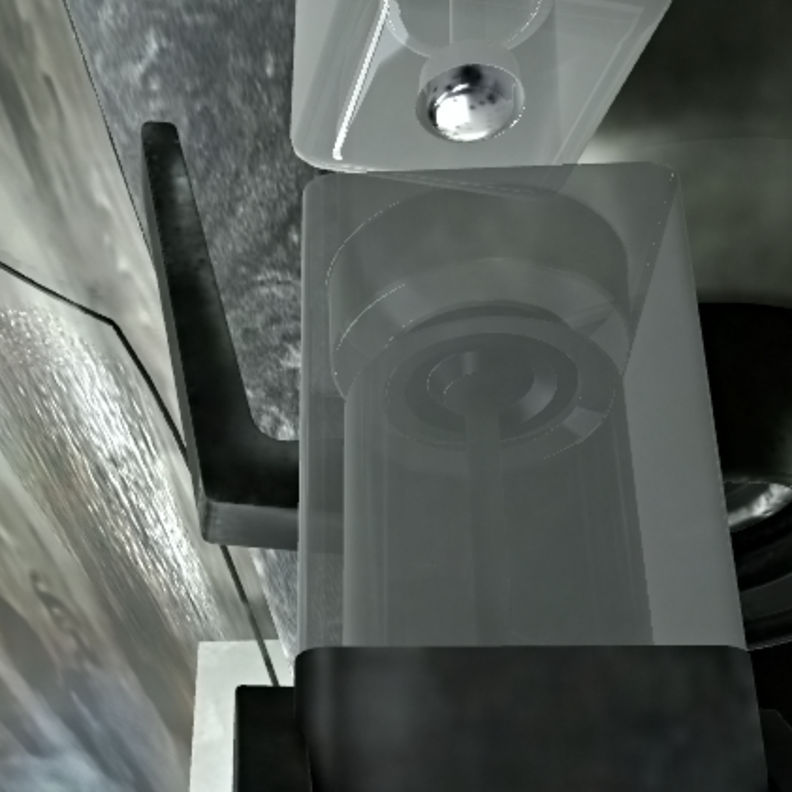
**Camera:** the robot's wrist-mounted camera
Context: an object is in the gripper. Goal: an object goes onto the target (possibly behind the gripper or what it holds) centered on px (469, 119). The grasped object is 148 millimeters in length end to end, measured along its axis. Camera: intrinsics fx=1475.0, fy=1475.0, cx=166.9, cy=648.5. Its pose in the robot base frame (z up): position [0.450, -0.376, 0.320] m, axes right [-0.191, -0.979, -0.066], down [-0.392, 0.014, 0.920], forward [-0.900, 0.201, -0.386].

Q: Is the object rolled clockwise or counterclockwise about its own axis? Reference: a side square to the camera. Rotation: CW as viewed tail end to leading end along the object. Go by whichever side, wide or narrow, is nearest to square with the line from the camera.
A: Clockwise

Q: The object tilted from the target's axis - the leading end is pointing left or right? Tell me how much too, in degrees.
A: Left, 2°

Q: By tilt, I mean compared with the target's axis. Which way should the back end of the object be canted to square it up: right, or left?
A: It should be canted left.

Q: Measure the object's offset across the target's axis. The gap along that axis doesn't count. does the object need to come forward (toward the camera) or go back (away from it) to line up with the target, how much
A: back, 4 mm

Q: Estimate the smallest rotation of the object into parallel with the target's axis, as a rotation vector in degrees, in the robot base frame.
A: [-2, -4, 0]

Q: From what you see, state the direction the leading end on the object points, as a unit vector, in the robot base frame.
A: [-0.07, 0.03, -1.00]

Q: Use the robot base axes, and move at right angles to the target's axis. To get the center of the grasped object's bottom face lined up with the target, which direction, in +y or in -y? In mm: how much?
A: 0 mm

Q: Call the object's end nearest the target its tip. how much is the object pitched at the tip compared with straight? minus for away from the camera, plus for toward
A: -4°

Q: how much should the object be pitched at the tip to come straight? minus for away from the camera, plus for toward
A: +4°

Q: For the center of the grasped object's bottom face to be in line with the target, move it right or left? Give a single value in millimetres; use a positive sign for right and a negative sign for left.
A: 0

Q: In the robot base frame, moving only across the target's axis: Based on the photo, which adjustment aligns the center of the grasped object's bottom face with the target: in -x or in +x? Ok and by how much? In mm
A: -x, 4 mm
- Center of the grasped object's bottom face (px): (474, 288)
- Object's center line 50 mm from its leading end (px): (492, 603)
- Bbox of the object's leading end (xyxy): [301, 155, 683, 394]
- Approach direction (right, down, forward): [0.07, -0.92, 0.39]
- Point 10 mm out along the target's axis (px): (470, 172)
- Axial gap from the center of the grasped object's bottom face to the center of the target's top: 34 mm
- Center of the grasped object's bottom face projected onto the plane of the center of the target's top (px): (471, 98)
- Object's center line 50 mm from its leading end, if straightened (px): (480, 615)
